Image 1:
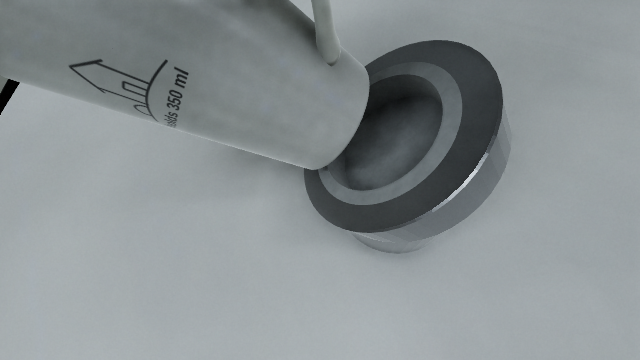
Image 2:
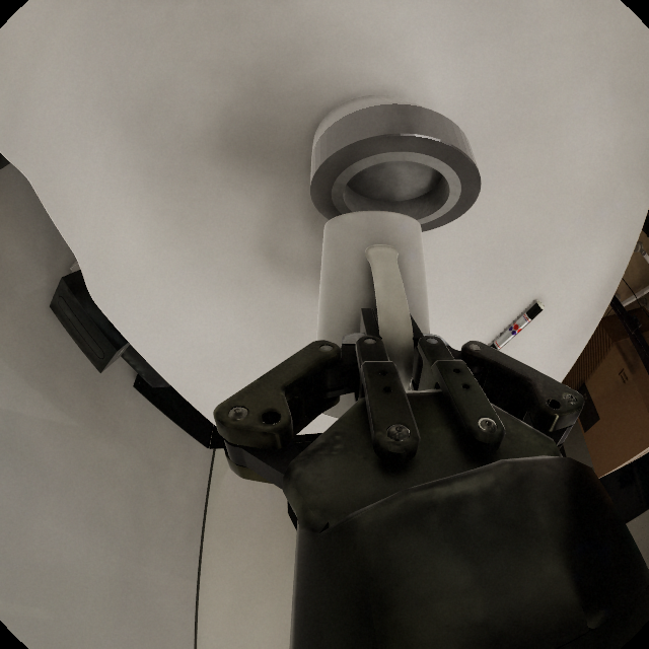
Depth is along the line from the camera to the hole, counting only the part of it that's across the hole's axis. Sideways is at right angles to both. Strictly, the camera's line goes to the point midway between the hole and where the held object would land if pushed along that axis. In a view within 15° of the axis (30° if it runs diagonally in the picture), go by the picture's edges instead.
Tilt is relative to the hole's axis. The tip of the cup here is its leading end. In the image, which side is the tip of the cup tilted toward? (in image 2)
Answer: Right
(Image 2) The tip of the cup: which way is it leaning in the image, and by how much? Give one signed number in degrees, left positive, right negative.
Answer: -2°
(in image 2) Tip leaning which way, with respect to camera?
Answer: Toward the camera.
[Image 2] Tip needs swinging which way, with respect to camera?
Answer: Away from the camera.
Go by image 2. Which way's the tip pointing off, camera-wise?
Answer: Toward the camera.
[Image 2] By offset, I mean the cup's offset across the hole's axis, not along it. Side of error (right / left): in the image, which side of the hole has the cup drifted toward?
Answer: Left
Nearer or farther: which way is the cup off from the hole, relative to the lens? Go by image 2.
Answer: Farther
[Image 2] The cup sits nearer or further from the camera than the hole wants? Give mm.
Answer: Further, 20 mm.
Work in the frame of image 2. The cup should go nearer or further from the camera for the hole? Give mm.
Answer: Nearer, 20 mm.
